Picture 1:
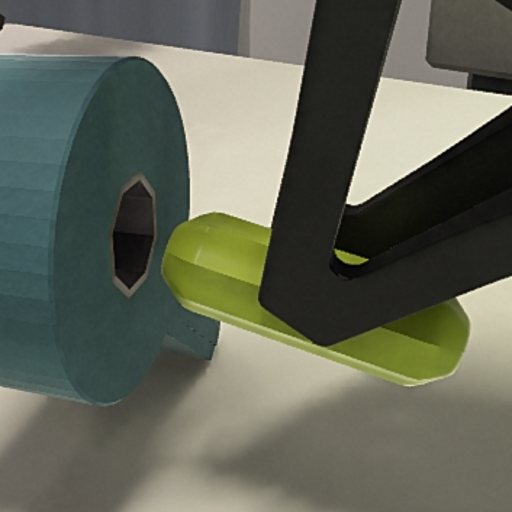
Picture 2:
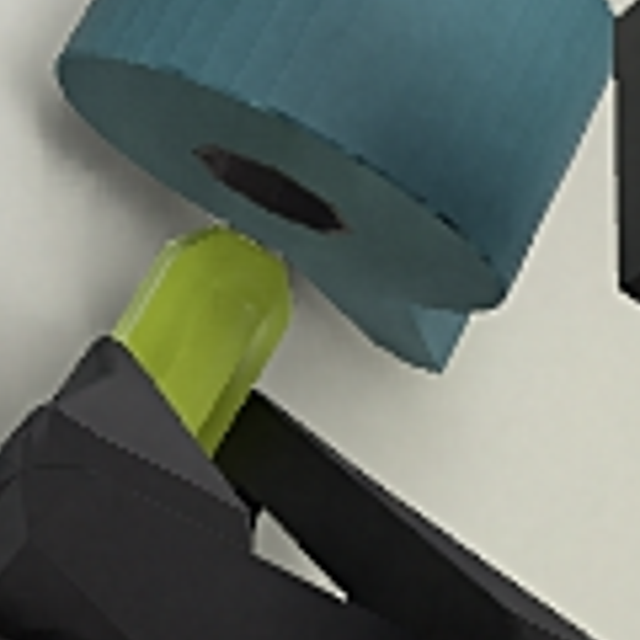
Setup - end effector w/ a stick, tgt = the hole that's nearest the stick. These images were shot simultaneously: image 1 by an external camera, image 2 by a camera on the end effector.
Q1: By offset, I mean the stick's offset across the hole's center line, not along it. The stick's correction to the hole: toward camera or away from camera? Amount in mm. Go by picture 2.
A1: Toward camera, 3.5 mm.
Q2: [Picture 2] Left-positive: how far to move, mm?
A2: 0.7 mm
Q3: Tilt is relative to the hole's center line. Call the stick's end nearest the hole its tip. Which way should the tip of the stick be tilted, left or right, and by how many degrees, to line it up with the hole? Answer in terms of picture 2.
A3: Left, 2.3 degrees
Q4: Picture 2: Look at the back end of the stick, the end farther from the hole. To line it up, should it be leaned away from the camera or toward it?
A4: Toward it
